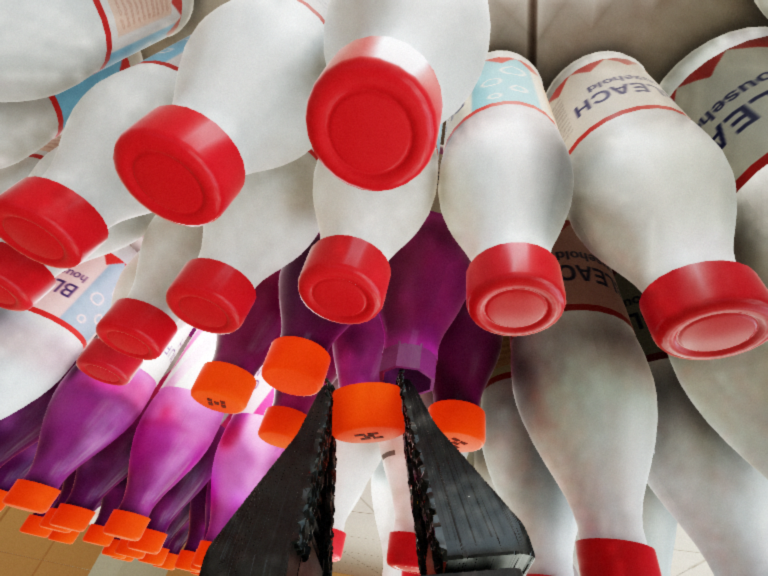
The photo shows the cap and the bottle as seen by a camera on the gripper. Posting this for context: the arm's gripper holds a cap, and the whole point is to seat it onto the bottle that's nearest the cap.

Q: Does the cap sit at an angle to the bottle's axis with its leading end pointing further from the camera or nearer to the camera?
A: nearer
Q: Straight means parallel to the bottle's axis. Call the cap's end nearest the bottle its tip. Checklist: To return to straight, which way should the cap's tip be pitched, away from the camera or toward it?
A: The tip should be pitched 8° away from the camera.
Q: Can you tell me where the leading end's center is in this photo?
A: (367, 395)
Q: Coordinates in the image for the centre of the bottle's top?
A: (406, 381)
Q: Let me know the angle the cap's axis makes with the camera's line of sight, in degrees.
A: 72°
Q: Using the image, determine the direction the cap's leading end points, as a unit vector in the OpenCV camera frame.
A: [-0.07, -0.83, 0.56]
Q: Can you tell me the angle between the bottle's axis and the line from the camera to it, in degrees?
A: 61°
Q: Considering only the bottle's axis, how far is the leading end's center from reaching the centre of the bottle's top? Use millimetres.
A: 9 mm
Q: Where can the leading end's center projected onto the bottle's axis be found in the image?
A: (404, 400)
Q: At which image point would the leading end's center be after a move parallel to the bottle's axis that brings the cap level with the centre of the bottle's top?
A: (371, 376)
